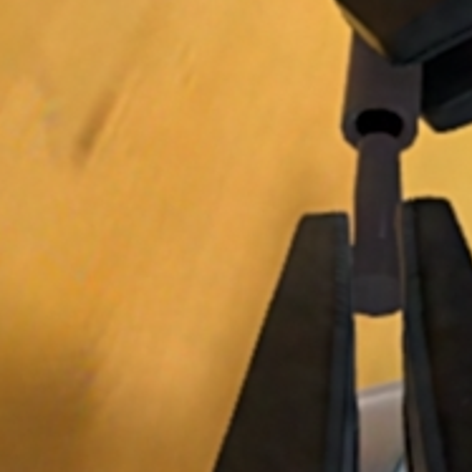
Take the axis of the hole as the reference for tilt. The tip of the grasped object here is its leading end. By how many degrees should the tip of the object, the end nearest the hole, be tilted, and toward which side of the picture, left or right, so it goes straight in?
4° to the right
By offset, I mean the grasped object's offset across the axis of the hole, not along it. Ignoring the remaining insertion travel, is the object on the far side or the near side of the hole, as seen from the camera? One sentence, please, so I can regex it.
It is on the far side.
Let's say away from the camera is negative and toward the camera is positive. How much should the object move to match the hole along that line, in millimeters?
+1.5 mm
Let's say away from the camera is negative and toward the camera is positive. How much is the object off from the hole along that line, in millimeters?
-1.5 mm
